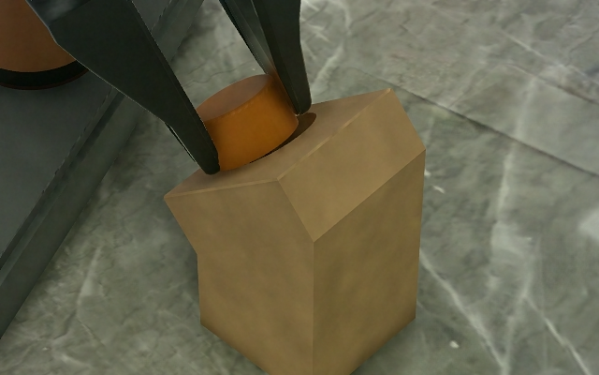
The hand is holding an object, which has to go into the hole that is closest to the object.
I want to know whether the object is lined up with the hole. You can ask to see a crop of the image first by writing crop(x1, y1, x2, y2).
crop(170, 20, 390, 240)
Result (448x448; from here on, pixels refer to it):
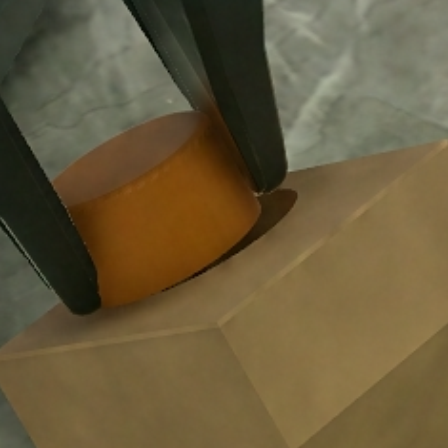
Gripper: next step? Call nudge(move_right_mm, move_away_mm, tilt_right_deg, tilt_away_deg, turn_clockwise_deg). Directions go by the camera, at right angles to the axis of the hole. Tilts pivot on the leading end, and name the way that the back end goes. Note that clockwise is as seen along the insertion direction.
nudge(4.8, 0.4, -1, 4, 0)
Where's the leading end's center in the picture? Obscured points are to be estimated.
x=172, y=251
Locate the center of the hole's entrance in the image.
x=206, y=244
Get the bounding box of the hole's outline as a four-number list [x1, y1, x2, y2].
[117, 189, 297, 299]
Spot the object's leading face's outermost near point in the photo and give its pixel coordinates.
x=186, y=277
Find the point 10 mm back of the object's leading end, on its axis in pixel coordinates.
x=138, y=192
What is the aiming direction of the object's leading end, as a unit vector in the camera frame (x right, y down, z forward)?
[0.46, 0.83, 0.32]
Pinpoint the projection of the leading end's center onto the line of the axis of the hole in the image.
x=201, y=234
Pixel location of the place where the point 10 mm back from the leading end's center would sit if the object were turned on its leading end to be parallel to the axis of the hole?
x=137, y=191
